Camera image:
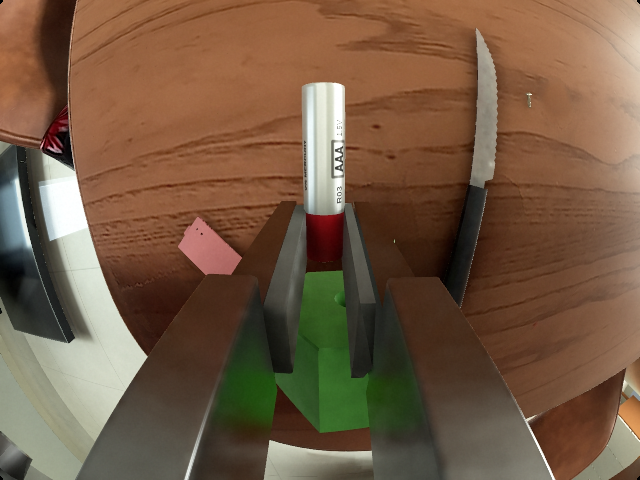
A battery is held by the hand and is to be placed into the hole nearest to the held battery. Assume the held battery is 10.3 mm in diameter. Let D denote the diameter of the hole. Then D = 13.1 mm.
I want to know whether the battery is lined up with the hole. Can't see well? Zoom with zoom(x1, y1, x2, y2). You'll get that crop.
zoom(150, 60, 470, 380)
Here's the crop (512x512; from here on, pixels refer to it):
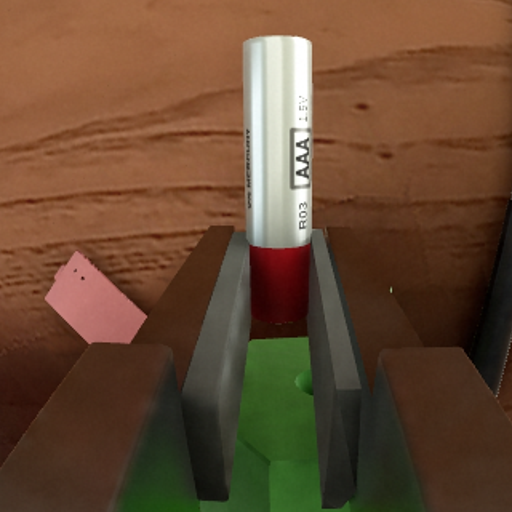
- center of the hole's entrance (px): (328, 381)
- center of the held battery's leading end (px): (279, 317)
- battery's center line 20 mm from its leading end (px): (278, 198)
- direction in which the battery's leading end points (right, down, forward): [0.01, 0.94, 0.35]
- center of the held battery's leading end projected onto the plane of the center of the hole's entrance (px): (279, 399)
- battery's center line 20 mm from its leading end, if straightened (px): (278, 197)
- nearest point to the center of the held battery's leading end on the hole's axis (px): (331, 304)
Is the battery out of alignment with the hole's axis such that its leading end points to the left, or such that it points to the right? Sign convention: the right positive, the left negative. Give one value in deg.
-0.5
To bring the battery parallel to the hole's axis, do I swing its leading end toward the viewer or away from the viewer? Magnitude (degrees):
toward, 4.7°
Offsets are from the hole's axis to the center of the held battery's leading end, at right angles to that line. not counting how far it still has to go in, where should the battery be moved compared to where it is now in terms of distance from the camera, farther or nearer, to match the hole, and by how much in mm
farther, 7.5 mm
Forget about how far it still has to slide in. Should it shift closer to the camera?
No
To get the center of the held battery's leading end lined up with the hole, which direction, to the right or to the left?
right
